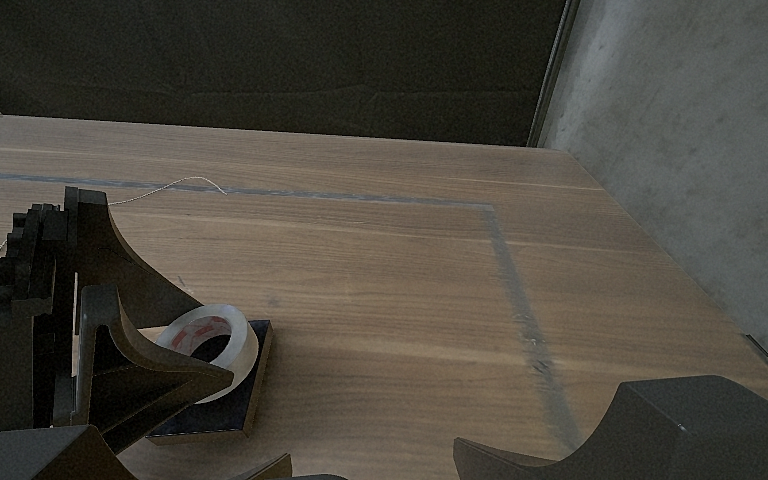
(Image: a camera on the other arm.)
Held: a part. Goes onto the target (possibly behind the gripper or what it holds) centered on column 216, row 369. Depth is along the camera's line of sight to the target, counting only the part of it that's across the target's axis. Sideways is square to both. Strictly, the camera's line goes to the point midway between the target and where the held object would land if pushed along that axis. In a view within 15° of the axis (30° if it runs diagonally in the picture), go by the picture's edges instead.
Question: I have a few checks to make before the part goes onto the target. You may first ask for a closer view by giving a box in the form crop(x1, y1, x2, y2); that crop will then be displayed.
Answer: crop(80, 260, 300, 480)
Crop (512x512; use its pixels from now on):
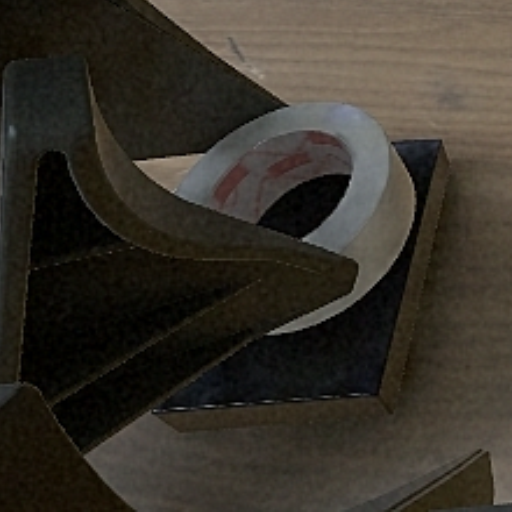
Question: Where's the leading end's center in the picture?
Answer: [314, 229]
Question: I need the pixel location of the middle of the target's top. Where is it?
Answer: [317, 254]
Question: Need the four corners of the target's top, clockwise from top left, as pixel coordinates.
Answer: [272, 145], [442, 136], [378, 397], [146, 415]
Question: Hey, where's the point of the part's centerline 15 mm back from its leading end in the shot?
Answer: [296, 208]
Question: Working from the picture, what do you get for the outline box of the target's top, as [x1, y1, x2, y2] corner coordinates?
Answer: [146, 136, 442, 415]
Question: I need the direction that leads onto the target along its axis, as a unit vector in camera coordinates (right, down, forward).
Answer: [-0.03, 0.76, 0.65]
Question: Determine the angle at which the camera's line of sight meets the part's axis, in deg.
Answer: 37
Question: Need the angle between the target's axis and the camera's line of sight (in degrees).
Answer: 36
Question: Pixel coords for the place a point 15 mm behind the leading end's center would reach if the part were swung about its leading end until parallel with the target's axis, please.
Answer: [299, 206]
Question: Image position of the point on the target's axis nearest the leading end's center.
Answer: [307, 239]
